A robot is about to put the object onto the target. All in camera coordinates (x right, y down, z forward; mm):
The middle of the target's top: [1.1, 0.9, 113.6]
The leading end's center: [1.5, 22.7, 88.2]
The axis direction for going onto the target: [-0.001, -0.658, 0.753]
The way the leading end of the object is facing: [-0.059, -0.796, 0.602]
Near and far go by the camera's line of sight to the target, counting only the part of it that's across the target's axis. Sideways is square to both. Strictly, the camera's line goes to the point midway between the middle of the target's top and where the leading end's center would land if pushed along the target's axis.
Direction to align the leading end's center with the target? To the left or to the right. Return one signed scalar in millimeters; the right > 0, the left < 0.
-0.4
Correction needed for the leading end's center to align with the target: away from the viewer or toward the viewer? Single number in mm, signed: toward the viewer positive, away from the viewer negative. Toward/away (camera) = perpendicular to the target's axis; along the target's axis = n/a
-0.4
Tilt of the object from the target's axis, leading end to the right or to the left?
Left
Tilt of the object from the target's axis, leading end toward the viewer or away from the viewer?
Toward
